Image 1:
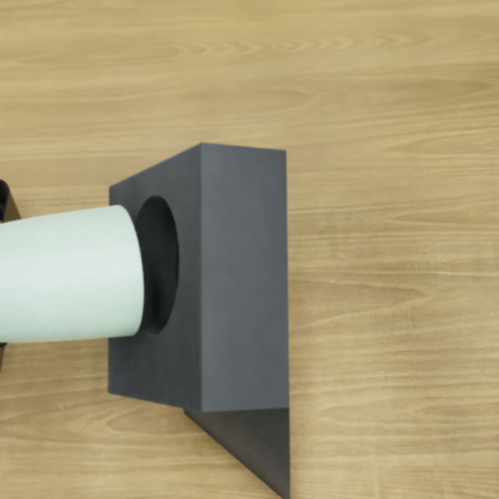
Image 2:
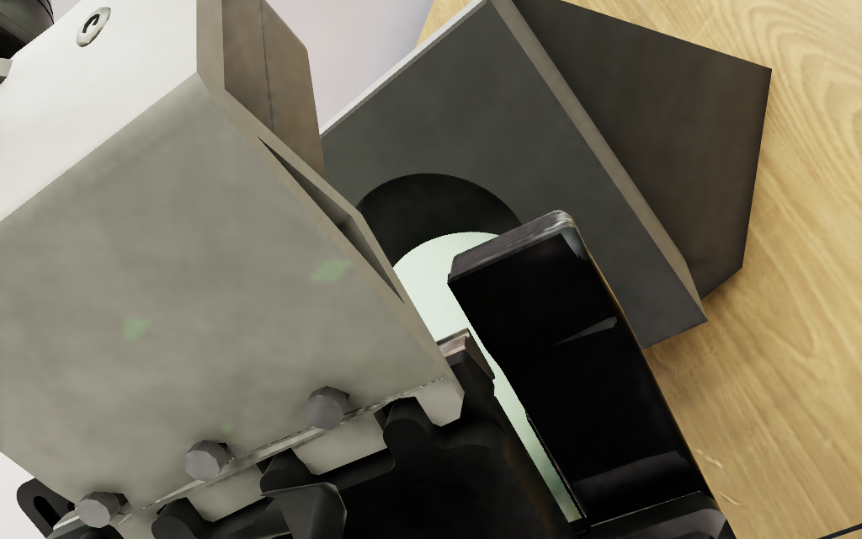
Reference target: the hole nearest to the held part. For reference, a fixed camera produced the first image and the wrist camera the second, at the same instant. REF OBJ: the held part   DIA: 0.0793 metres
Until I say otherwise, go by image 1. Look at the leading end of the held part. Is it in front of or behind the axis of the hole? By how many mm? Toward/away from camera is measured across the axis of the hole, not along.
behind, 25 mm
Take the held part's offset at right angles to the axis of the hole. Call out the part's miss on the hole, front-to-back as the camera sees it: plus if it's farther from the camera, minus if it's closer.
+25 mm
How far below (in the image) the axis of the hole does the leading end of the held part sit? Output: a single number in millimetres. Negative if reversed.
+3
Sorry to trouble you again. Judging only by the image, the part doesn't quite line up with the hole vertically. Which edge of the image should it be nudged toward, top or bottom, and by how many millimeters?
Top, 3 mm
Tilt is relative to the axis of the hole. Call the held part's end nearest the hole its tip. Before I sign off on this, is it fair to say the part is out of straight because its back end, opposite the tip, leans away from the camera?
Yes
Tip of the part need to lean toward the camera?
No
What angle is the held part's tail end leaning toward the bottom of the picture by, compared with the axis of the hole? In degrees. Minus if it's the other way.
+7.3
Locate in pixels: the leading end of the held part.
(124, 269)
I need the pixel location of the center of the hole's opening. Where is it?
(152, 265)
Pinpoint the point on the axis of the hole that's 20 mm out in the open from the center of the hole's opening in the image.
(118, 264)
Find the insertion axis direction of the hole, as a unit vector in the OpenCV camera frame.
[0.90, 0.03, 0.44]
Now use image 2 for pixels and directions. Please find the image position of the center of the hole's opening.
(435, 263)
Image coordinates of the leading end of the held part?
(471, 314)
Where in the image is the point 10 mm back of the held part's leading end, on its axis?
(472, 328)
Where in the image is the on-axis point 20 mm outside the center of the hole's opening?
(427, 289)
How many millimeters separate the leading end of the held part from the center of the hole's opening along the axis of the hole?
8 mm
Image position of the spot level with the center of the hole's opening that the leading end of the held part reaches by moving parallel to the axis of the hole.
(473, 303)
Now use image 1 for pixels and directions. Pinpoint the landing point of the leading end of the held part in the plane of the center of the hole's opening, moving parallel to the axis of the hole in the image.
(137, 270)
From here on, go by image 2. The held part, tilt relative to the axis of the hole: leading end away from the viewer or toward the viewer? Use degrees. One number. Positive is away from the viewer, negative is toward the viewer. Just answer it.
+2.6
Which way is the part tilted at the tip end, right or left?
Left
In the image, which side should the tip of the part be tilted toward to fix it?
Right
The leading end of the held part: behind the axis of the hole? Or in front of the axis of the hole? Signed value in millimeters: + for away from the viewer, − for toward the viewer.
+15
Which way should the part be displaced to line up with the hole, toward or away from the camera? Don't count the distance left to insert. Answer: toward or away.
toward
